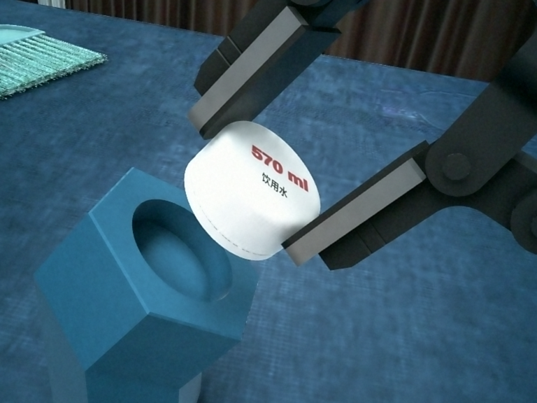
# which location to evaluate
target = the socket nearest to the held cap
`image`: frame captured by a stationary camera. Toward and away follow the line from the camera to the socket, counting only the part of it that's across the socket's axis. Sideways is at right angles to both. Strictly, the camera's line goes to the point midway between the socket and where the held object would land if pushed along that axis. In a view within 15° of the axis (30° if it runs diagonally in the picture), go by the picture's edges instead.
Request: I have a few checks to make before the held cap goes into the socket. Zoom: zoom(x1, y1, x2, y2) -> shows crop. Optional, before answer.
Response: zoom(100, 140, 330, 370)
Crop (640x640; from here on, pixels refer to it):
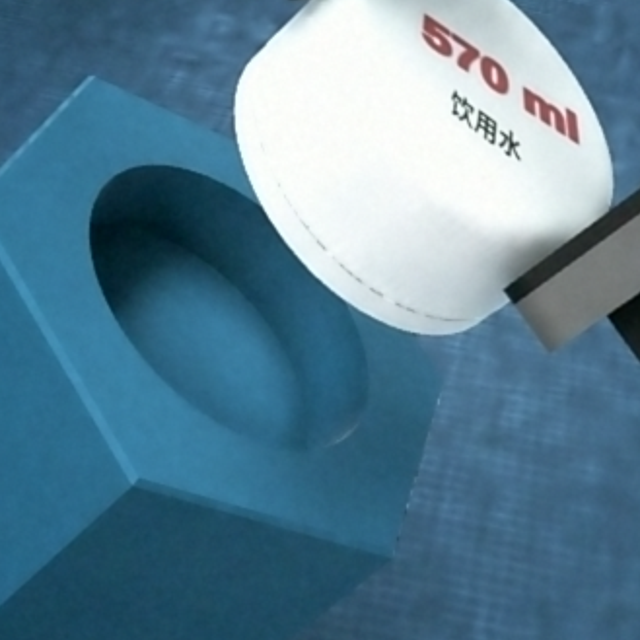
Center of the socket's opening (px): [236, 301]
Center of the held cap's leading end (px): [371, 186]
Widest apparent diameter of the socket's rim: 349 px
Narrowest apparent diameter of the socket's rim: 194 px
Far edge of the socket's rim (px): [301, 240]
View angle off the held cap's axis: 55°
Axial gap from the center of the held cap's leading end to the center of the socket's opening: 2.09 cm
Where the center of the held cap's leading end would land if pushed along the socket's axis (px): [235, 314]
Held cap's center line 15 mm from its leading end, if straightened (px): [479, 85]
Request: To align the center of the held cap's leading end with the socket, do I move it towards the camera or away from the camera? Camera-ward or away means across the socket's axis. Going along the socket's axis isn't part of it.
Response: Away
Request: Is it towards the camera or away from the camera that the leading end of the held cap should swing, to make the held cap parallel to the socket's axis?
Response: Towards
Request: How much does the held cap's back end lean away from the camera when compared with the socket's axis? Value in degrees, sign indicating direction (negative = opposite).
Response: -7
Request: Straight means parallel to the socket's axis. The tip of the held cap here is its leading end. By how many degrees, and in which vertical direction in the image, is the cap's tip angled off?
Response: 3° up
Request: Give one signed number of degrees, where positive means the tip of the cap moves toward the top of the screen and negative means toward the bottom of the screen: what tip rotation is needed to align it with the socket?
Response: -3
